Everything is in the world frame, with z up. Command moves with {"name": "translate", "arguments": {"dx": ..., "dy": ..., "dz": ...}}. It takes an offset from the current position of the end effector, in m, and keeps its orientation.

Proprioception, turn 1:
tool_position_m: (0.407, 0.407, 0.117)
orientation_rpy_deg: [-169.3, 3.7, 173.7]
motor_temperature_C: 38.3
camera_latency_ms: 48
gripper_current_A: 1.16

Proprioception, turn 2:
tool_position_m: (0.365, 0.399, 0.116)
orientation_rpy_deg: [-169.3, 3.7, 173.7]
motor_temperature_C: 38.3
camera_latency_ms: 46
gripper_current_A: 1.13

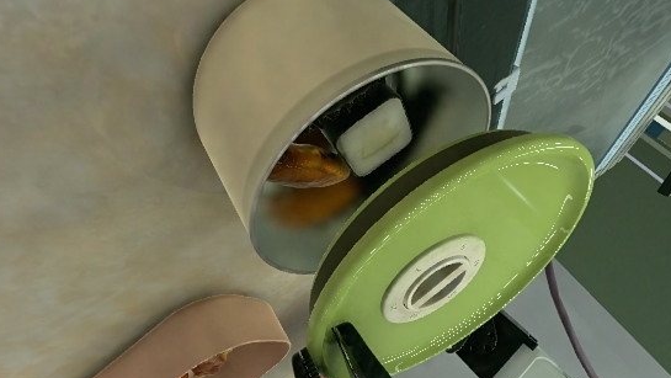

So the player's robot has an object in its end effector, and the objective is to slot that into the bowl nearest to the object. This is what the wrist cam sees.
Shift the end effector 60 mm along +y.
{"name": "translate", "arguments": {"dx": 0.000, "dy": 0.060, "dz": 0.000}}
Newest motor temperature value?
38.3 C
